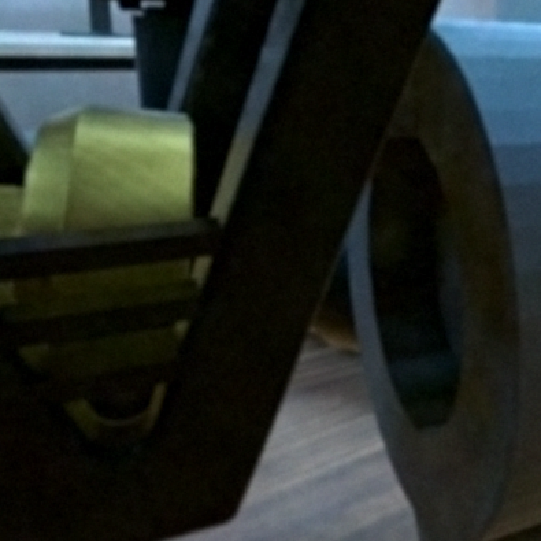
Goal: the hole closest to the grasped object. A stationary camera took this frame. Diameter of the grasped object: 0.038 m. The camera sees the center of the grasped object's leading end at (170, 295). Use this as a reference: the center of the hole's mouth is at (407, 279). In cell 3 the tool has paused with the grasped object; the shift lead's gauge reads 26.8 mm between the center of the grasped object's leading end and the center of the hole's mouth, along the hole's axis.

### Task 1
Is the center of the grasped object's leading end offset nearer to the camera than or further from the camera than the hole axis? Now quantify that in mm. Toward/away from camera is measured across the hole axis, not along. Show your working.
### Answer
Leading end at (170, 295), hole at (407, 279)
Gap along the axis ≈ 26.8 mm
Pushed straight in, it lands at (421, 263)
Its miss has a component of 15.4 px nearer to the camera
Scale that way ≈ 2.28 px/mm
Offset = 15.4 / 2.28 = 6.8 mm
Answer: 6.8 mm nearer

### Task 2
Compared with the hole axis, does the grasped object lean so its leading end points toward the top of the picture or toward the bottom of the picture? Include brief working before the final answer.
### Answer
Leading end at (170, 295)
10 mm back along its center line: (50, 296)
If it were straight, that would be at (50, 311)
The difference has a component of 14.6 px toward the top of the picture
At about 10.15 px/mm, that's 14.6 / 10.15 = 1.4 mm
Its back end leans asin(1.4 / 10) = 8° that way, so its leading end points toward the bottom of the picture
Answer: Down

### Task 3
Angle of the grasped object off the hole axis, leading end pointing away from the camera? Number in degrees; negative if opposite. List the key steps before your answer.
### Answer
If it were straight, the grasped object would be seen about 88° from end-on
It's seen about 86° from end-on
Its back end leans 88 - 86 = 2° nearer to the camera, so its leading end points further from the camera
Answer: 2
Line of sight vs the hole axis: 74 degrees
